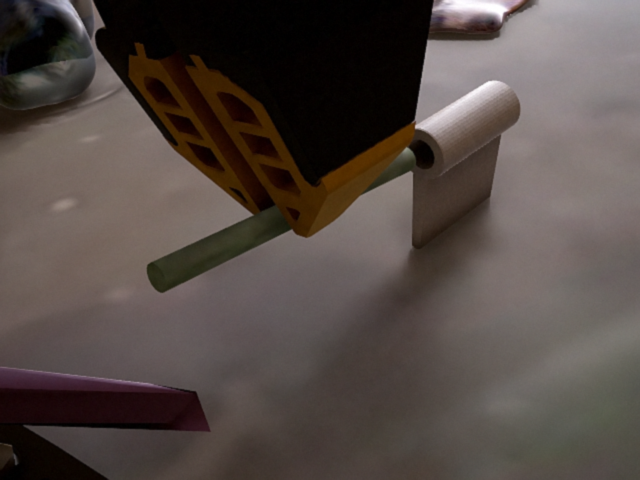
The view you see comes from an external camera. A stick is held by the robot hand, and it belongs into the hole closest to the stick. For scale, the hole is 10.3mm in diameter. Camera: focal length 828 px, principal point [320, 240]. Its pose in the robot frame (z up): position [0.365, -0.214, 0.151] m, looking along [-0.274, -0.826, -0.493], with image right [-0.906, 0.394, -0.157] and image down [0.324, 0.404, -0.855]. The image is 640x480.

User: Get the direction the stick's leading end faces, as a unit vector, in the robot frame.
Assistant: [-0.92, -0.39, -0.11]
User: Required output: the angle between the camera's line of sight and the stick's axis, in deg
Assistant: 44 degrees
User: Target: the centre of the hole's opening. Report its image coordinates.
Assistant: [421, 154]
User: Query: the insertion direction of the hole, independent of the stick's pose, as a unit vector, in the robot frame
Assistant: [-0.92, -0.39, 0.00]
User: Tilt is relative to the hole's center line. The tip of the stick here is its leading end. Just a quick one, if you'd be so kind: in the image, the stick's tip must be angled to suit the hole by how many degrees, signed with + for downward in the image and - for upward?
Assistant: -5°
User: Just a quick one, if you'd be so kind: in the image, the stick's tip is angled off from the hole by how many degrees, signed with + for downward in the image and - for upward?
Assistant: +5°
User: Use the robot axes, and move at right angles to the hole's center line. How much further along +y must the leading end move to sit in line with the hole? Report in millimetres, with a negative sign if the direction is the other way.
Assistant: -0.2
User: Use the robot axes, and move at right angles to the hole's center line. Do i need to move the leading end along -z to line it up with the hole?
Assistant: Yes
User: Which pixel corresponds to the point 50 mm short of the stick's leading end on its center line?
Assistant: [292, 212]
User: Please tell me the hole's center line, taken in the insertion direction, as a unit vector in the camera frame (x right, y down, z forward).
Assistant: [0.68, -0.45, 0.57]
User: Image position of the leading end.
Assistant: [406, 159]
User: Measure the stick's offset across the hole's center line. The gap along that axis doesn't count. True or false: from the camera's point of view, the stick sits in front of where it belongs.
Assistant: True
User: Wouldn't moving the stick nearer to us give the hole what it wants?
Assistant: No
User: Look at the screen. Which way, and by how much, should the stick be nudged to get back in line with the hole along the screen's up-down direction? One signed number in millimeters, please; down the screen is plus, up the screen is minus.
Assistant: +1.5 mm
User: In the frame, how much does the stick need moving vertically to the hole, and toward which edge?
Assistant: 1.5 mm, toward the bottom edge
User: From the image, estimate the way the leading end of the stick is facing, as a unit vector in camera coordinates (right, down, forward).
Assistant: [0.69, -0.36, 0.62]
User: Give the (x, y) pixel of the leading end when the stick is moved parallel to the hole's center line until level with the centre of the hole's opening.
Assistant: [421, 149]
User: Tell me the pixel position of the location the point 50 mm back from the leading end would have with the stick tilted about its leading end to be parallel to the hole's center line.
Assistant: [294, 230]
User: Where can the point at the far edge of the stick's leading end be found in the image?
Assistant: [398, 164]
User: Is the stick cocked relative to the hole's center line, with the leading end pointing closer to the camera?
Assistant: No
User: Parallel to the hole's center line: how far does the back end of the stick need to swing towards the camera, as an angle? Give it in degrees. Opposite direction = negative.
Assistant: -4
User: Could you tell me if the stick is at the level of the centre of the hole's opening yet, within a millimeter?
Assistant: No
